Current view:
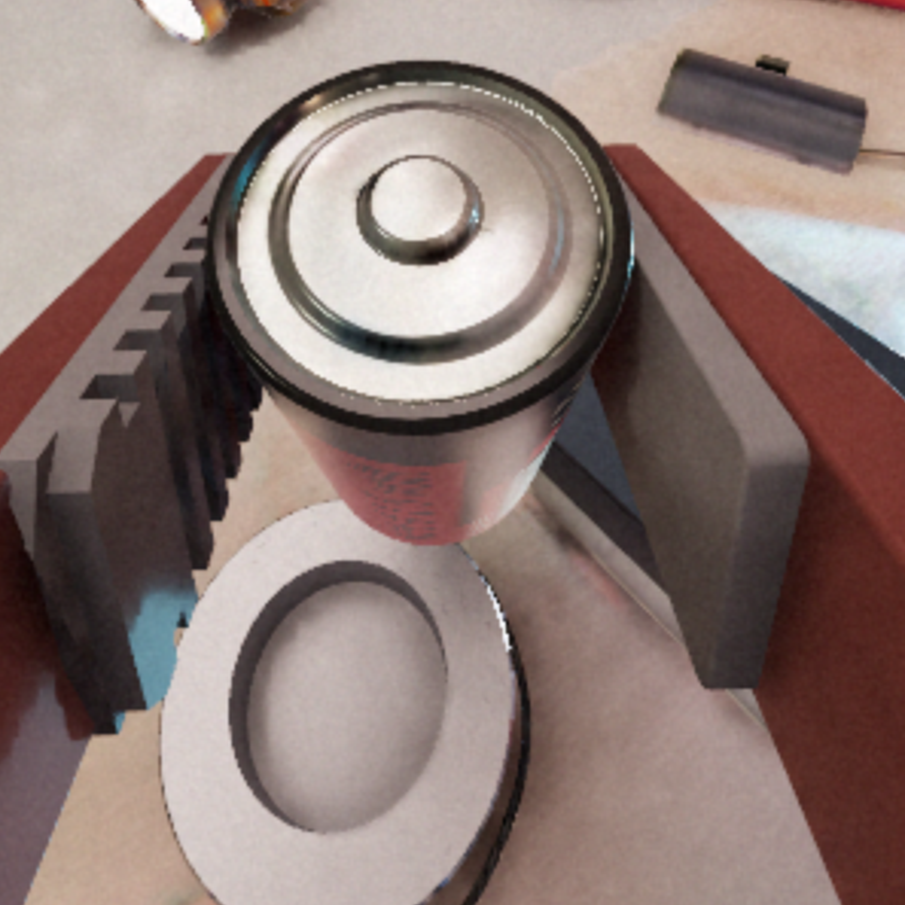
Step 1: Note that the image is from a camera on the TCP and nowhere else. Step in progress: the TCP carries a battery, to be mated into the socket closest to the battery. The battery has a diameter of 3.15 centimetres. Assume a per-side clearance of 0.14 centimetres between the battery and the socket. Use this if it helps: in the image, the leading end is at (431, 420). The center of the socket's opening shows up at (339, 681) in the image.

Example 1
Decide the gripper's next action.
Tilt the battery's tail end 10 deg up in the image, pivoting on its leading end. Move the battery 15.0 mm left and 24.6 mm down in the image. Then slide it straight in.
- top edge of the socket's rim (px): (349, 559)
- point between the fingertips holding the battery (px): (424, 235)
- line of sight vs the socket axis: 10 deg
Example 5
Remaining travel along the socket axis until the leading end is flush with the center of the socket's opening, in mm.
Hard to tell from nearly end-on: about 37 to 52 mm. A look from the side would help.
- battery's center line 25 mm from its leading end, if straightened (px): (428, 326)
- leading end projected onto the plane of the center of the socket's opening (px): (435, 514)
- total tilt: 10 deg
